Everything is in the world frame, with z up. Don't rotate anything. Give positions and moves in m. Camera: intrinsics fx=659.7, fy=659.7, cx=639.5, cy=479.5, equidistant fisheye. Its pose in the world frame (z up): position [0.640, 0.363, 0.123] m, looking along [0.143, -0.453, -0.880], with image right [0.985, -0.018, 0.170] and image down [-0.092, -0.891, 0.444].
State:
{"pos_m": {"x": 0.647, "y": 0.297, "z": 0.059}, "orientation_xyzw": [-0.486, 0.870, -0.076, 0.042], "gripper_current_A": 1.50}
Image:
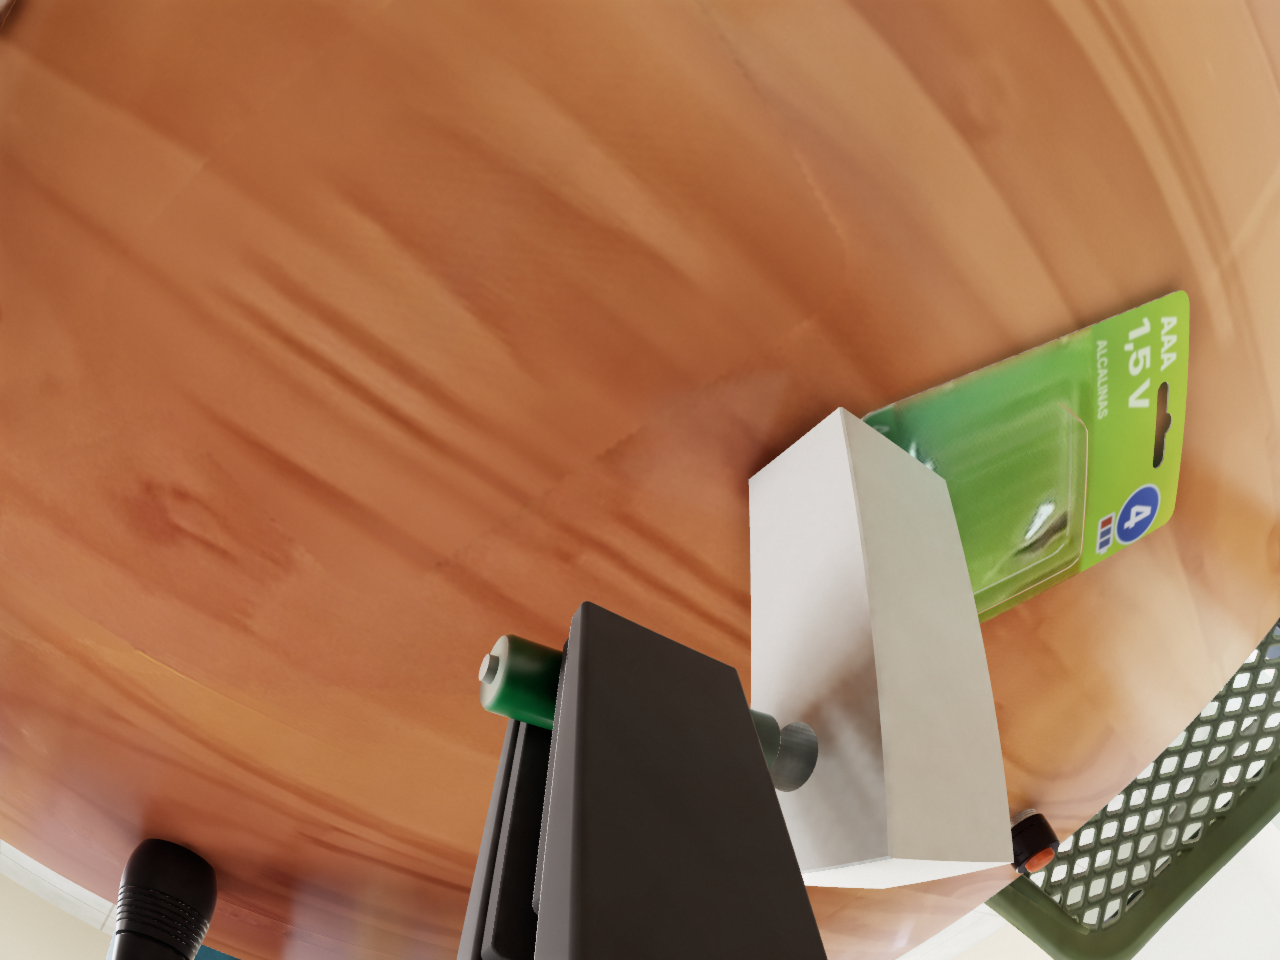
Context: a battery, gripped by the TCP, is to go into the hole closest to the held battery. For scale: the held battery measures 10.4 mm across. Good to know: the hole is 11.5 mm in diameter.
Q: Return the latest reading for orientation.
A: [-0.486, 0.870, -0.076, 0.042]
